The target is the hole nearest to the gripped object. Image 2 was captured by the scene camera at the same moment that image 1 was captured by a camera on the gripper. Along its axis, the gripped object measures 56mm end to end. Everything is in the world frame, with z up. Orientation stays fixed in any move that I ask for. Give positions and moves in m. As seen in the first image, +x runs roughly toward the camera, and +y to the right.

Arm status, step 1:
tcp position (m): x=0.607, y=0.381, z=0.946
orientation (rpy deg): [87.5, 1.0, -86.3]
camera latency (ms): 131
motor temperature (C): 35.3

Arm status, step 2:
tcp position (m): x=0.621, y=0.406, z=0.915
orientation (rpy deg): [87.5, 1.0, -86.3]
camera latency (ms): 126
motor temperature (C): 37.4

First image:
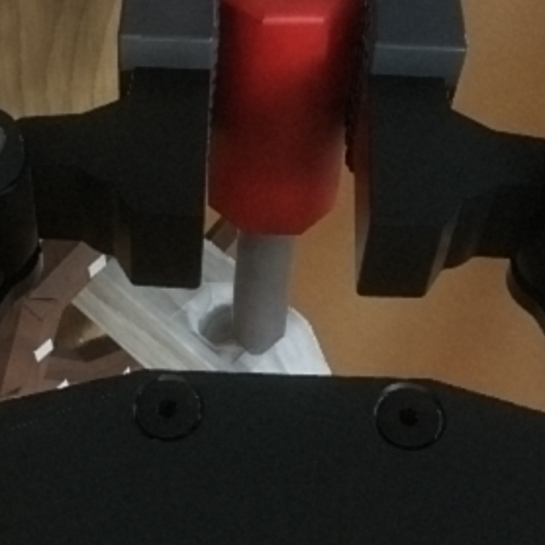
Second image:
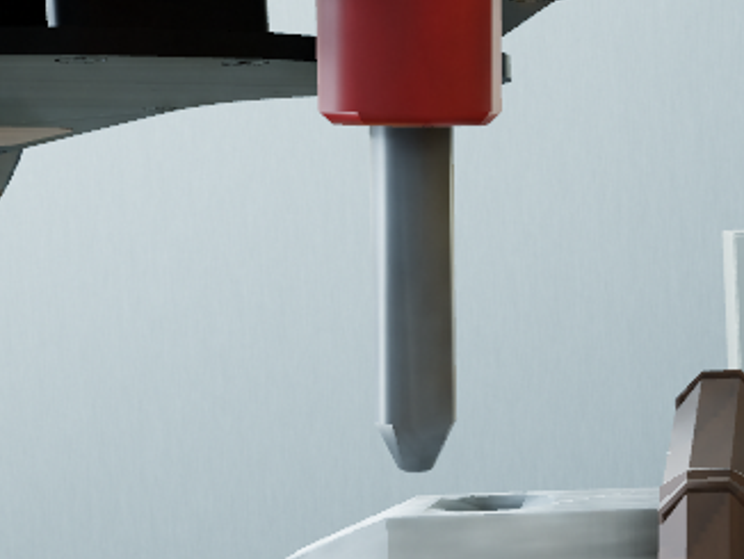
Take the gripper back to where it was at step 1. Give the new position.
x=0.607, y=0.381, z=0.946

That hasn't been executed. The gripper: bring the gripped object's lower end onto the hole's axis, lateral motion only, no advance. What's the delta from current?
x=-0.005, y=-0.004, z=0.000

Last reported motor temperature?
37.4 C
